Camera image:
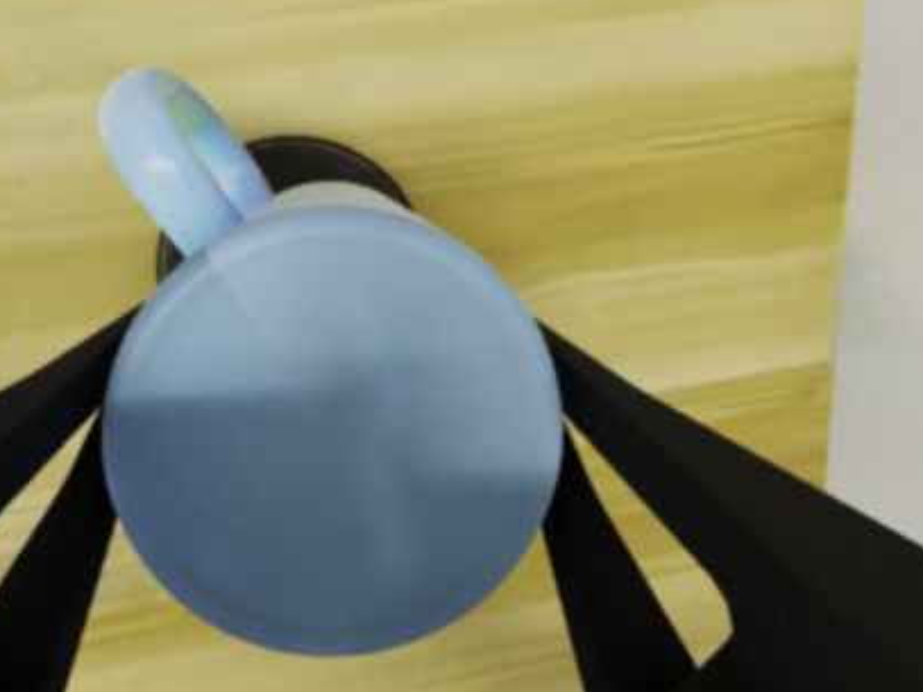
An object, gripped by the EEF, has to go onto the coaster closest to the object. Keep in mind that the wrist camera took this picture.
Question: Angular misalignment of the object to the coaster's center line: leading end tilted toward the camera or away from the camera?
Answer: away
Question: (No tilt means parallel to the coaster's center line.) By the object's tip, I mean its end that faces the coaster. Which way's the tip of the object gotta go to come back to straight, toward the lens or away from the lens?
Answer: Toward
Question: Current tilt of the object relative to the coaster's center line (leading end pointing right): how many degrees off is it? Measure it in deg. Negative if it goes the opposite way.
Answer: +3
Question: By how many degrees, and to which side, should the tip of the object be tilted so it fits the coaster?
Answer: 3° to the left
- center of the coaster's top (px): (294, 270)
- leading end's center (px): (330, 293)
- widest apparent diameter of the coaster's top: 272 px
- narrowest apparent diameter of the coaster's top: 255 px
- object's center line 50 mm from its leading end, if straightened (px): (345, 370)
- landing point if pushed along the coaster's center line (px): (325, 268)
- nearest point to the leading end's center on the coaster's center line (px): (294, 296)
